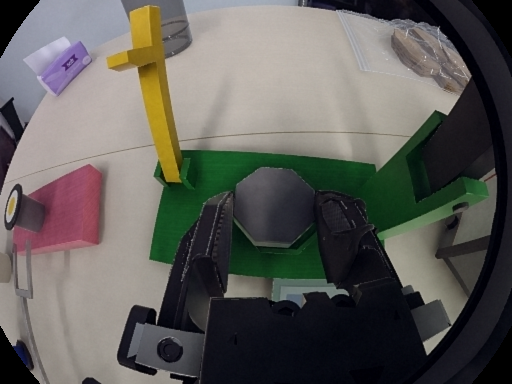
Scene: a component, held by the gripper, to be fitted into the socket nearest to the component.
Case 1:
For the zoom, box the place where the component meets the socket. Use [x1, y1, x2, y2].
[210, 150, 390, 330]
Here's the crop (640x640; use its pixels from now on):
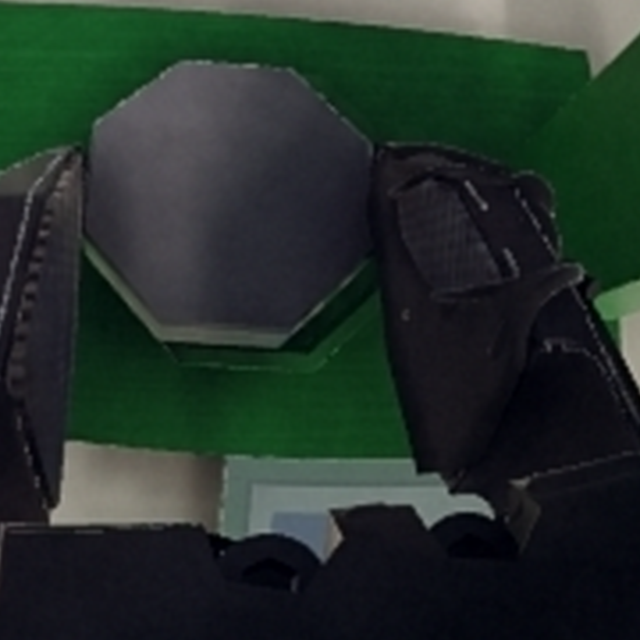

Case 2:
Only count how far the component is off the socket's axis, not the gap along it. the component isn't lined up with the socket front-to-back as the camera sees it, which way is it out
forward, toward the camera

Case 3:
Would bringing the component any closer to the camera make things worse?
Yes

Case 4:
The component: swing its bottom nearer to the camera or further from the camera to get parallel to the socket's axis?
further
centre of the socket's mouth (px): (256, 210)
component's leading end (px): (225, 213)
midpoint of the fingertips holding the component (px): (229, 157)
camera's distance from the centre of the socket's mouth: 12.2 cm
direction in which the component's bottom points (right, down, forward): [-0.01, 0.45, 0.90]
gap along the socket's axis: 4.7 mm
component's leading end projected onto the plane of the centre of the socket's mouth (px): (224, 221)
